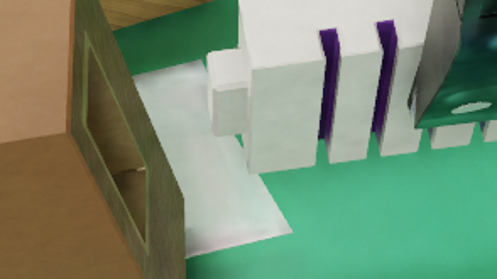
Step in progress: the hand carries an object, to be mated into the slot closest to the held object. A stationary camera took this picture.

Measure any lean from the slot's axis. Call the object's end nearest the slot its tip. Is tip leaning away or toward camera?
toward
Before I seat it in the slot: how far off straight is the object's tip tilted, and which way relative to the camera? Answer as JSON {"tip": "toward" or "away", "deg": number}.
{"tip": "toward", "deg": 13.3}
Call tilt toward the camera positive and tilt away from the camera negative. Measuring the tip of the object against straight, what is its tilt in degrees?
+13.3°
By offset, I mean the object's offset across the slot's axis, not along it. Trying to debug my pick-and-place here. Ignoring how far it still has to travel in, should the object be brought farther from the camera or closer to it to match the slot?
Closer
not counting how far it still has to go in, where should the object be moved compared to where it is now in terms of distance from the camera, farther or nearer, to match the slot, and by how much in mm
nearer, 9.5 mm
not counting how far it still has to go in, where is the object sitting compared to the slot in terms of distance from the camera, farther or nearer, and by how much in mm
farther, 9.5 mm
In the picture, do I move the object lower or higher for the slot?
Move it lower in the picture.
